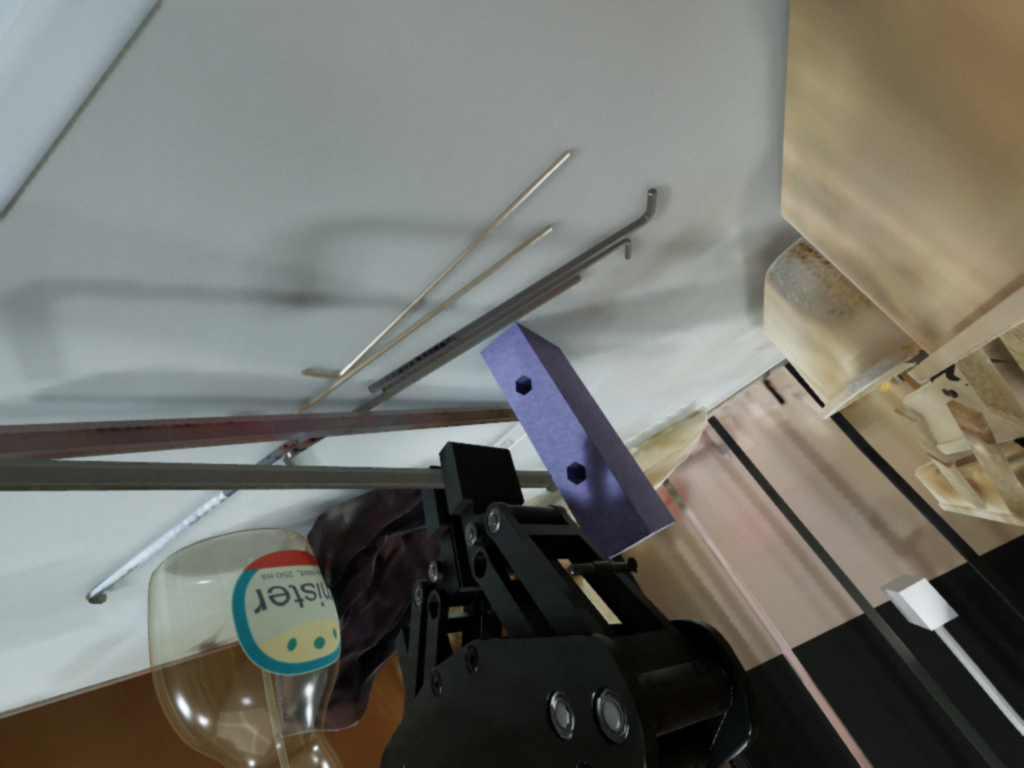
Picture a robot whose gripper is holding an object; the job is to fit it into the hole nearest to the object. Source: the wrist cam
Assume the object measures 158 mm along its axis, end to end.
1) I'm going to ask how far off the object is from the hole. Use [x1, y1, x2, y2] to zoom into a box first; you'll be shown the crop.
[520, 450, 620, 550]
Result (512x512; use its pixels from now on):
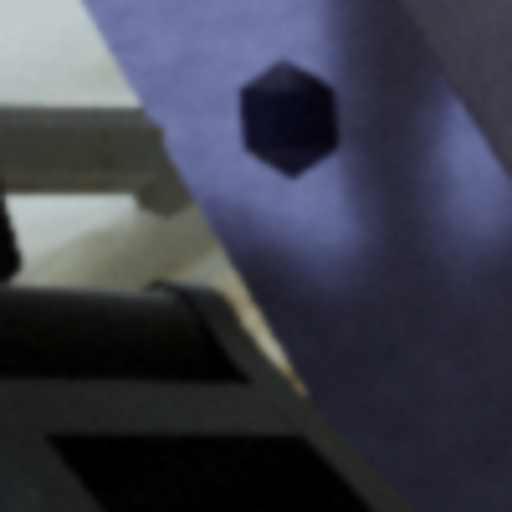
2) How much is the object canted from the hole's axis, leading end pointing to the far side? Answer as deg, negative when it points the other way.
-24
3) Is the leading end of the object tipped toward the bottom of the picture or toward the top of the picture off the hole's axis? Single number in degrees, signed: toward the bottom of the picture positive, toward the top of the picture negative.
1
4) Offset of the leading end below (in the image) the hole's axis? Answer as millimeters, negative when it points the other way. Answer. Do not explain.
2
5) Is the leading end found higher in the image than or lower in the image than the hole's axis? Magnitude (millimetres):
2 mm lower
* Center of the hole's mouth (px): (288,119)
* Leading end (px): (144,150)
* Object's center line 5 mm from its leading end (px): (81,150)
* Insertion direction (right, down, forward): [0.49, 0.17, 0.86]
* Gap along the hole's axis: 25 mm
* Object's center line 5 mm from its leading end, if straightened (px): (108,151)
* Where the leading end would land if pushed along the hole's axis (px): (292,147)
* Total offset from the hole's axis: 2 mm
